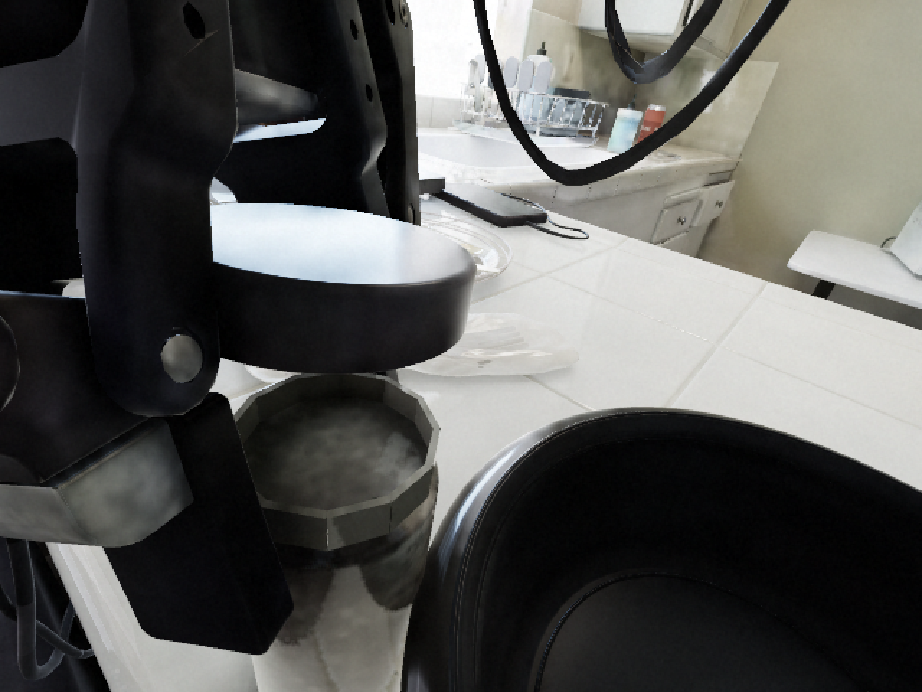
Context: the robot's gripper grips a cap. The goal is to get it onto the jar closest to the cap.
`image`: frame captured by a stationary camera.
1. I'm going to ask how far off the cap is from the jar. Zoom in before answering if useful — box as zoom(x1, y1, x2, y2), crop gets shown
zoom(90, 150, 530, 590)
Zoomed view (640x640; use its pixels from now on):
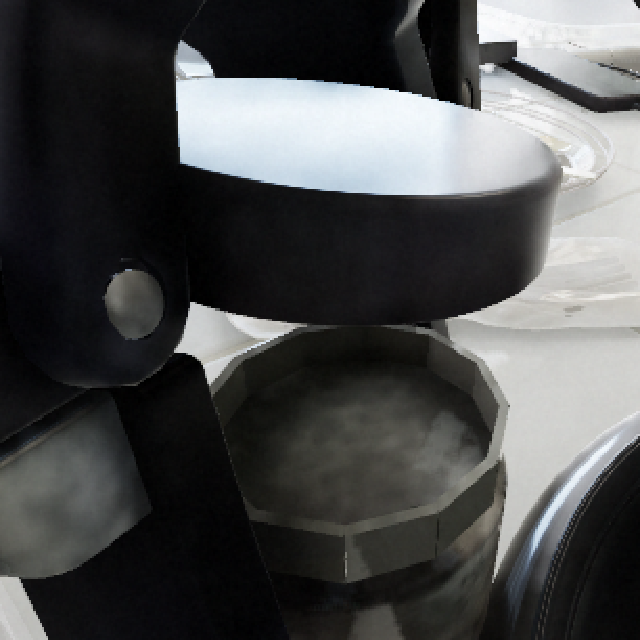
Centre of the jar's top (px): (358, 406)
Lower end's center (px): (345, 224)
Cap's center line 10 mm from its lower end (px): (349, 134)
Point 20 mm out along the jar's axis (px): (357, 270)
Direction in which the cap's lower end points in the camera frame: [-0.17, 0.89, 0.42]
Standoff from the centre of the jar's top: 25 mm
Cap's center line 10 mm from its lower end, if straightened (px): (344, 136)
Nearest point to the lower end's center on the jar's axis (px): (357, 233)
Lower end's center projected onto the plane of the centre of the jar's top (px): (349, 396)

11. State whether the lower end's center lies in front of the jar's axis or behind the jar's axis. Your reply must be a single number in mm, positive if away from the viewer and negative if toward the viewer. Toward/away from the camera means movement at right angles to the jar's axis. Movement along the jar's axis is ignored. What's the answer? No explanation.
2

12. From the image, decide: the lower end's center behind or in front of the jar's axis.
Behind

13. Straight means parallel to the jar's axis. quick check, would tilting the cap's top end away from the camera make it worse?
yes

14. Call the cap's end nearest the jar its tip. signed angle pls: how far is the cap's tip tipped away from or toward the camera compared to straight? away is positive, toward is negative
-4.7°
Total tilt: 5.7°
